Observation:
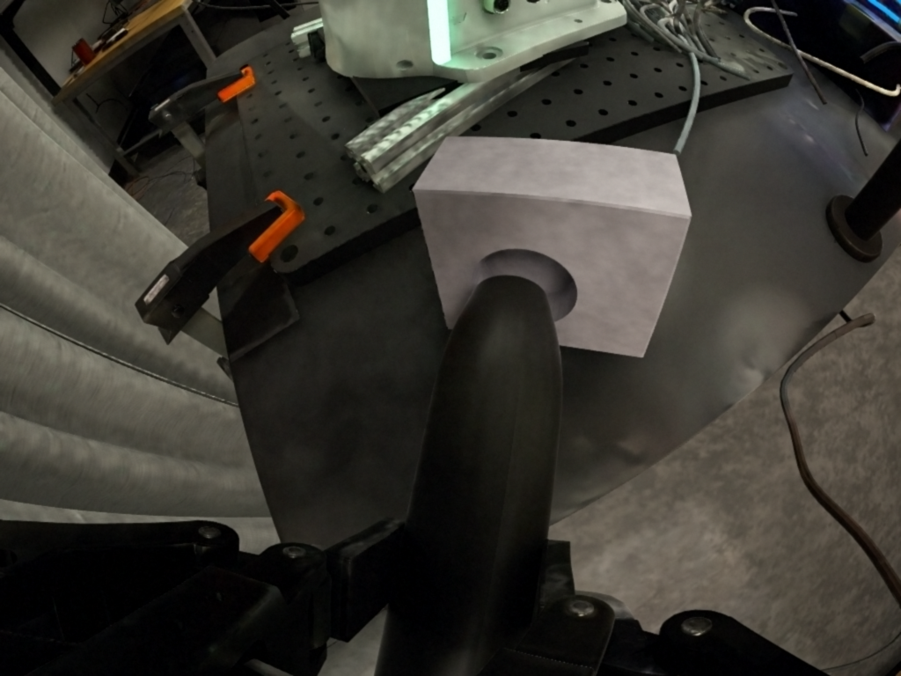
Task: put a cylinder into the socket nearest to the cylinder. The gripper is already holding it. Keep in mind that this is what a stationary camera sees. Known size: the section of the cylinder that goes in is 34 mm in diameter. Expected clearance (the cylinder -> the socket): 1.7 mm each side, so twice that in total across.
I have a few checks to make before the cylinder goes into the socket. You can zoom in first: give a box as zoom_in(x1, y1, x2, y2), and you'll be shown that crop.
zoom_in(160, 116, 720, 676)
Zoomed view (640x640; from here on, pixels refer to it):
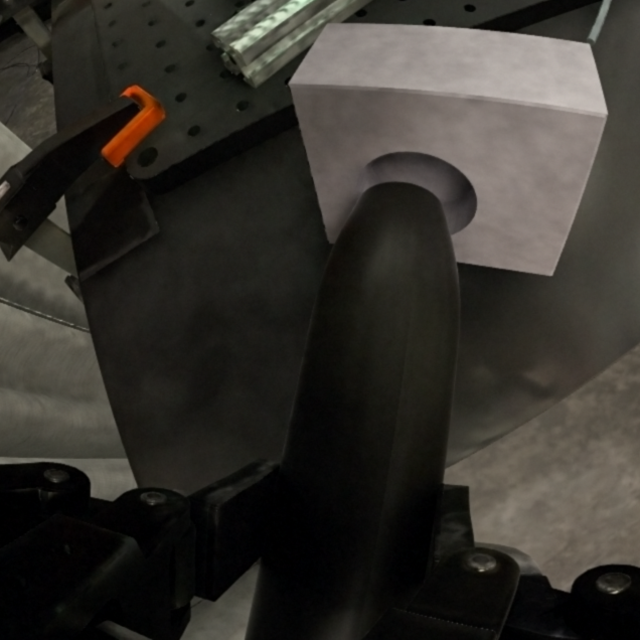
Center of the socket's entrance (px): [416, 199]
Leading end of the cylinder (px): [401, 204]
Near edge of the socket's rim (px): [427, 154]
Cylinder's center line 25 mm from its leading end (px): [391, 280]
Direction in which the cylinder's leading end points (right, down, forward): [0.18, -0.88, 0.44]
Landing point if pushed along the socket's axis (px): [402, 198]
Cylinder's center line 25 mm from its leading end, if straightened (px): [382, 273]
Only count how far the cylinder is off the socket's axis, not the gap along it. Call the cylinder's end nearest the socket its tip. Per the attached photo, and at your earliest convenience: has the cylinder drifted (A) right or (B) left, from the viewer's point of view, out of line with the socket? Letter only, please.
B
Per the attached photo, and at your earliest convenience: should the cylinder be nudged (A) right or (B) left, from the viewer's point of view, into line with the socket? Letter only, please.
A
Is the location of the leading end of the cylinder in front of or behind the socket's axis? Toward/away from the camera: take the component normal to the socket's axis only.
Behind
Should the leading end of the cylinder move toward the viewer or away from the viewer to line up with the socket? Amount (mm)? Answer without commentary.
Toward, 1.1 mm
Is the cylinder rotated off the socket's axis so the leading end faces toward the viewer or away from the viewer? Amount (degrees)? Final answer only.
Toward, 7.4°
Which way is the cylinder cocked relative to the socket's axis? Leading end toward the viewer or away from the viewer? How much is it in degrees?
Toward, 7.4°
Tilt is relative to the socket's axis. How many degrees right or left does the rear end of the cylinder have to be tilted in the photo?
6.4° left.
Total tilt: 9.8°
